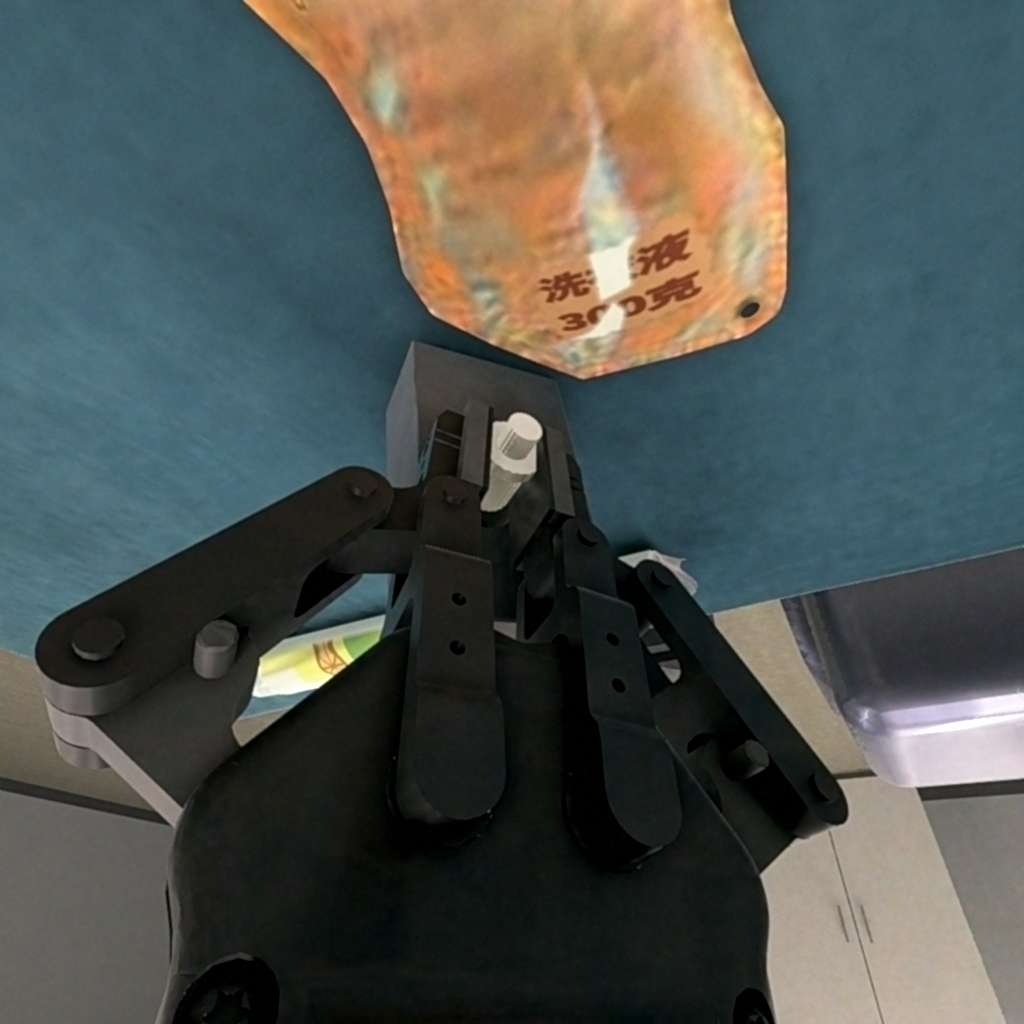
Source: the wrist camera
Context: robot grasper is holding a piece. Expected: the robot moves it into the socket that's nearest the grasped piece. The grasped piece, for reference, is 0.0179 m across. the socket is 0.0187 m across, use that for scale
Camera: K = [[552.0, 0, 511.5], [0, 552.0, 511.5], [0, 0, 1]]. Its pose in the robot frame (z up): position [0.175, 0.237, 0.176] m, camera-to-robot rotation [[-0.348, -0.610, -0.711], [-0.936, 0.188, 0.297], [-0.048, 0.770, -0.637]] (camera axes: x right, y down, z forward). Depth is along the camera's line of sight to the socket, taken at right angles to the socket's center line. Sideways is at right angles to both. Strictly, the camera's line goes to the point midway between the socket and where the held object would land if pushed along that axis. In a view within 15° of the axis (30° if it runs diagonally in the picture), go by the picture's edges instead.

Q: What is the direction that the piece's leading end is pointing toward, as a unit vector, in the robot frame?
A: [-0.70, 0.71, -0.01]

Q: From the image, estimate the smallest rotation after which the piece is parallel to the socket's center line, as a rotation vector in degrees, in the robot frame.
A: [0, 0, 0]

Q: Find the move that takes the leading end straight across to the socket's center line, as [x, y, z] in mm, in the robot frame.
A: [-1.1, -1.1, 0.7]

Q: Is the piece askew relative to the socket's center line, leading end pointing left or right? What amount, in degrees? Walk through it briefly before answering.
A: Leading end at [483, 491]
20 mm back along its center line: [512, 446]
If it were straight, that would be at [512, 446]
The difference has a component of 0.3 px right
At about 3.83 px/mm, that's 0.3 / 3.83 = 0.1 mm
Its back end leans asin(0.1 / 20) = 0° that way
Final answer: 0 deg

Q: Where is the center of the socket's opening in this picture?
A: [484, 501]

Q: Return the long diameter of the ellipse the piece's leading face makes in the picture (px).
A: 52 px

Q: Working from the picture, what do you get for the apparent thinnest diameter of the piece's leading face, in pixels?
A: 37 px

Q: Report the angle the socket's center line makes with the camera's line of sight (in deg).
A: 44 deg

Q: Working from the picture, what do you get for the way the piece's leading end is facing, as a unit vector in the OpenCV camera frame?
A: [-0.42, 0.56, 0.72]

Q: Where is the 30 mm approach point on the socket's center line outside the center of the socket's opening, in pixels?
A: [529, 432]

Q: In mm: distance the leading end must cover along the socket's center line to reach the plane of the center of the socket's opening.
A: 3.2 mm

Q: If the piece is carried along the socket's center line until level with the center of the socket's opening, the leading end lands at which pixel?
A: [479, 497]
